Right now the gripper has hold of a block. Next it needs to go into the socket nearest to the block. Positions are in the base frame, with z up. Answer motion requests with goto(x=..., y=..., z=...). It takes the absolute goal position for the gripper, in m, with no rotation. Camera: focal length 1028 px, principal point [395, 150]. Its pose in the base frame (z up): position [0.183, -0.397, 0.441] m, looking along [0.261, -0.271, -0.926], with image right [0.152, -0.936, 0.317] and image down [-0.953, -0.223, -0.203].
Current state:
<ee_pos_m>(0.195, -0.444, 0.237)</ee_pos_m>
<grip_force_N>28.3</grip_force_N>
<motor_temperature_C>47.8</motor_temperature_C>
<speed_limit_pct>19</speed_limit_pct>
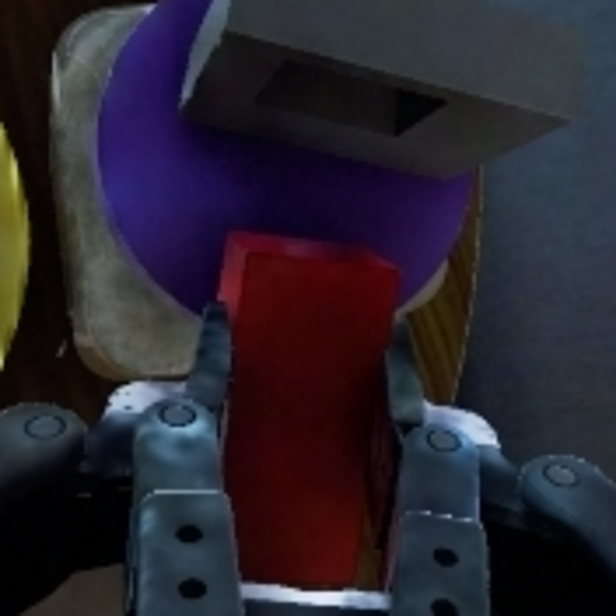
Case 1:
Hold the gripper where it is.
goto(x=0.195, y=-0.444, z=0.237)
